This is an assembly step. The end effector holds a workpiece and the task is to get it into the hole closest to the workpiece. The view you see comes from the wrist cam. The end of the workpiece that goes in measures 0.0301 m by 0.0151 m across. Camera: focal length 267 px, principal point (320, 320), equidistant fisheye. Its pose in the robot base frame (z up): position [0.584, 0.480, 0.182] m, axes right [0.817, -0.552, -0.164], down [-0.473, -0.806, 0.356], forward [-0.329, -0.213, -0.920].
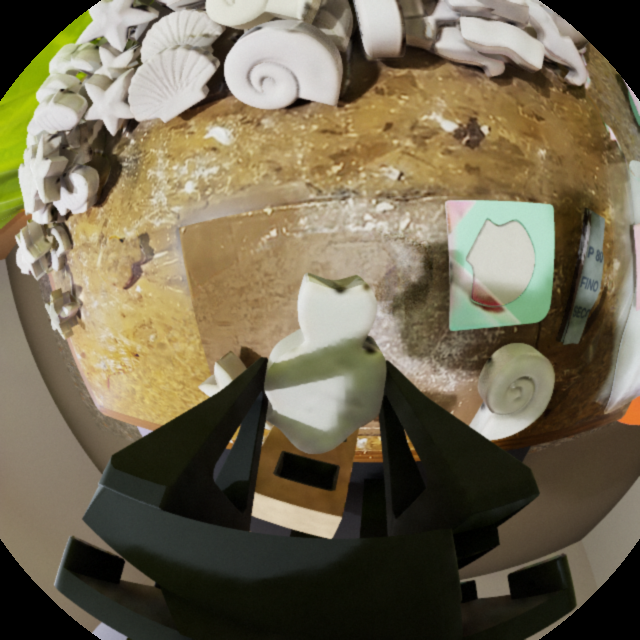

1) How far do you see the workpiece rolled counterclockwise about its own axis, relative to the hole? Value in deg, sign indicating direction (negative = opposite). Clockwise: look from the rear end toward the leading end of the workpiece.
15.7

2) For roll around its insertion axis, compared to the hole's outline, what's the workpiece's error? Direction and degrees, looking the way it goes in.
Counterclockwise 15.7°

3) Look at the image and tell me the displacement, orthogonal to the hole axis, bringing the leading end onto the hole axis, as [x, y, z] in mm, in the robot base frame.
[0.0, 0.0, -1.6]

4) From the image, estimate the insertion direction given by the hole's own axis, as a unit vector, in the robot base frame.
[-0.66, -0.75, 0.00]

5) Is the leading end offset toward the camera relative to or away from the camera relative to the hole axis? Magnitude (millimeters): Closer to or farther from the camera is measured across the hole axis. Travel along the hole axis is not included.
toward, 1.6 mm

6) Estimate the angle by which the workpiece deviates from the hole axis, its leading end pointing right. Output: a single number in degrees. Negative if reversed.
-0.7

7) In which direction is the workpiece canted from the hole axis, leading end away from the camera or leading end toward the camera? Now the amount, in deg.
away, 0.2 degrees

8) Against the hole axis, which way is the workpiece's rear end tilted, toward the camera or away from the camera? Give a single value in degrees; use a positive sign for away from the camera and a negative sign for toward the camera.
-0.2

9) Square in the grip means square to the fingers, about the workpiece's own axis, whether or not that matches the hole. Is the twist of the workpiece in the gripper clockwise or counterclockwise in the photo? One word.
counterclockwise

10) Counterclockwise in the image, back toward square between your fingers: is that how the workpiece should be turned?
No

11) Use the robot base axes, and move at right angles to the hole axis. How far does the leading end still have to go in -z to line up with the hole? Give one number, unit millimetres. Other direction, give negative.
1.6

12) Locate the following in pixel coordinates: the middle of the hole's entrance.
(306, 470)

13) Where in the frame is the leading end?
(311, 443)

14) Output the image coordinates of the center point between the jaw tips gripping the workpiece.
(324, 370)

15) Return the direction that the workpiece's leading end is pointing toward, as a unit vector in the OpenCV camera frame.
[-0.14, 0.91, 0.38]

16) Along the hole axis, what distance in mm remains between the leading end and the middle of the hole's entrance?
26.1 mm

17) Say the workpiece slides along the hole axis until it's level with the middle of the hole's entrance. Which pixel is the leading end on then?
(306, 472)

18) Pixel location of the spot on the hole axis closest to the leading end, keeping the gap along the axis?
(312, 441)

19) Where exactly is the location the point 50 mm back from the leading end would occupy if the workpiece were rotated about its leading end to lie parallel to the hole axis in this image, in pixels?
(325, 357)

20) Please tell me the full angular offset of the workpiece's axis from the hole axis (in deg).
0.7 degrees
